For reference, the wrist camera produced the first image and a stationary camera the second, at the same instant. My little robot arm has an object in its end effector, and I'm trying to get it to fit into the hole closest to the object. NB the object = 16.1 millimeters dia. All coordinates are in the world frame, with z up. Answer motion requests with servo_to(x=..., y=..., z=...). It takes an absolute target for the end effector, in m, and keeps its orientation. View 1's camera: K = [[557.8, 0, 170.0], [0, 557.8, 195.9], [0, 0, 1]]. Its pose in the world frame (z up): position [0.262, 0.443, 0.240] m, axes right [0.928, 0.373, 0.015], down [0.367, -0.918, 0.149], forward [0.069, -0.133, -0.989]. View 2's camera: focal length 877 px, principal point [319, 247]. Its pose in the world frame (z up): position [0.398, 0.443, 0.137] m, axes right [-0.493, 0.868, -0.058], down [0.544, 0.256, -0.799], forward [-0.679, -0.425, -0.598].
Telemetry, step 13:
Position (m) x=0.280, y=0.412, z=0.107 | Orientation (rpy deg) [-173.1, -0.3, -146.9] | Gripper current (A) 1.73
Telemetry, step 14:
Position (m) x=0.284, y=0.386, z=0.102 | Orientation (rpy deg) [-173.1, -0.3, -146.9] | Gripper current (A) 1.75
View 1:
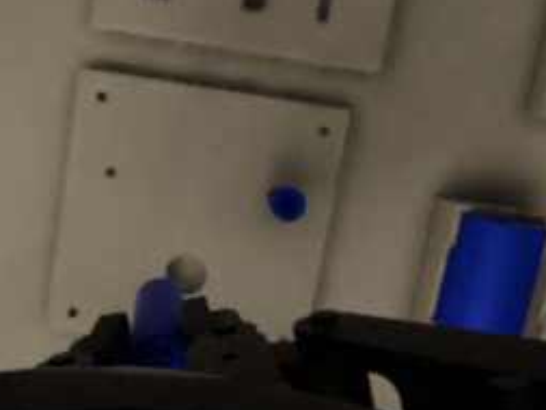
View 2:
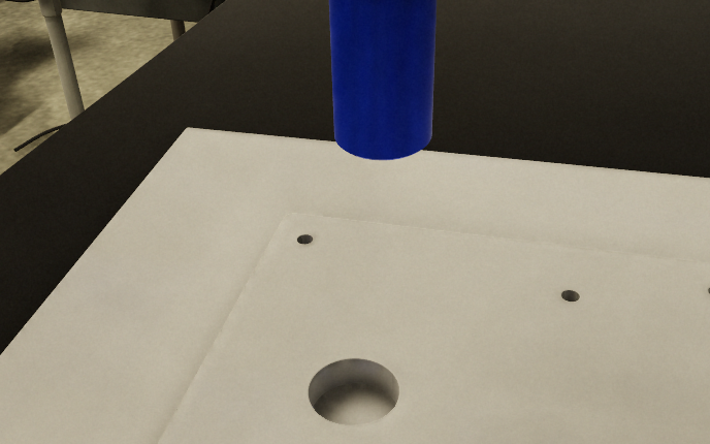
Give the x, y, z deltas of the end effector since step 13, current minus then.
x=0.004, y=-0.026, z=-0.005

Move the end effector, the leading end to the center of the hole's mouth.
servo_to(x=0.296, y=0.385, z=0.053)
